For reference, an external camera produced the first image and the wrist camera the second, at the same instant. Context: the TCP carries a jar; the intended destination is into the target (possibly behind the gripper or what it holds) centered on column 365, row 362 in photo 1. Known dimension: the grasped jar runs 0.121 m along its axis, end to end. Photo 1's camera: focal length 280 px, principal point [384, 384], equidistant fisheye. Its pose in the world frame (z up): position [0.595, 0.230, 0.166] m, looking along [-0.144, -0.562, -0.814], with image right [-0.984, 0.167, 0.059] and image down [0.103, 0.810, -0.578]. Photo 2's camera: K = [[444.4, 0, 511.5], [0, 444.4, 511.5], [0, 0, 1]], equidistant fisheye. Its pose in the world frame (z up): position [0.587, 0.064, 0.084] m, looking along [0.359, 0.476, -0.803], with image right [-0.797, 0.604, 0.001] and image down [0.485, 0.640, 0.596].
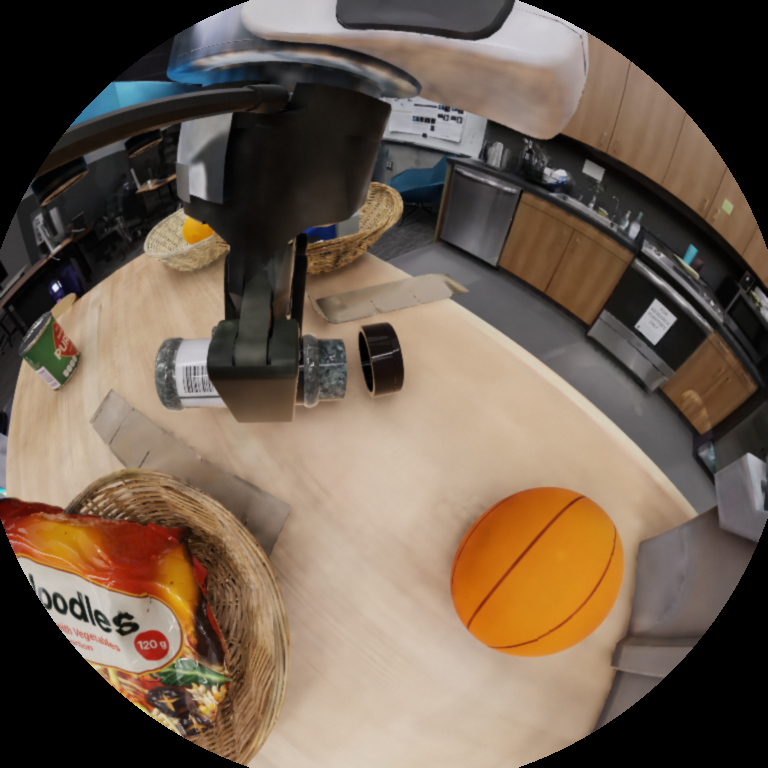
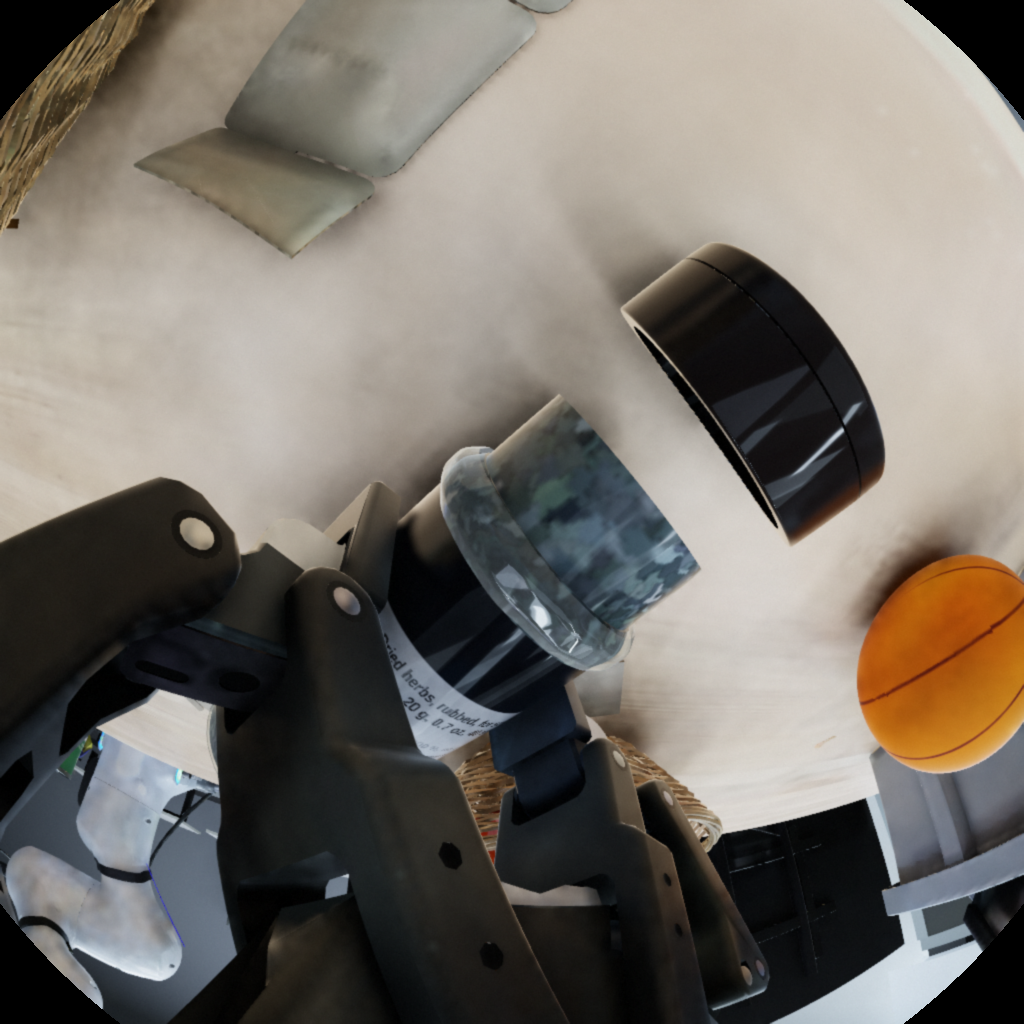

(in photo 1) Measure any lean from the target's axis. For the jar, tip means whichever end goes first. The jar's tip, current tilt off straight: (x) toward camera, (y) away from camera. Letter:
y
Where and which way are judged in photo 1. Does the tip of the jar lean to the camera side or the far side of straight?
It leans to the far side, by 7°.
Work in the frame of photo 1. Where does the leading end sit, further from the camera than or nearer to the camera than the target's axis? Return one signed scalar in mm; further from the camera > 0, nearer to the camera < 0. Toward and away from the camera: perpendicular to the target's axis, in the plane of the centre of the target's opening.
0.4
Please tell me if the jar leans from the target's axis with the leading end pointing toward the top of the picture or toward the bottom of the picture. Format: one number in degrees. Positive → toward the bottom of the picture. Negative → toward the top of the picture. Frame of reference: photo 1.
10
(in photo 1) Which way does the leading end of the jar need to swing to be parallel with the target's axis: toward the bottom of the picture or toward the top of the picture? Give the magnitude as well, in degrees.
10 degrees up
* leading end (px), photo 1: [340, 369]
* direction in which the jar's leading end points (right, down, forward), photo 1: [0.94, -0.03, 0.33]
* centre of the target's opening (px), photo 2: [708, 425]
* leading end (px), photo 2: [631, 481]
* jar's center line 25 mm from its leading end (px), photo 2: [528, 564]
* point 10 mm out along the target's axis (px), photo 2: [663, 458]
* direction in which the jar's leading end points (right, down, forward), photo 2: [0.75, -0.63, -0.22]
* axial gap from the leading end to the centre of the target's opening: 17.5 mm
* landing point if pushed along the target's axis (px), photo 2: [708, 426]
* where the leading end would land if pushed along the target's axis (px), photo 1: [365, 364]
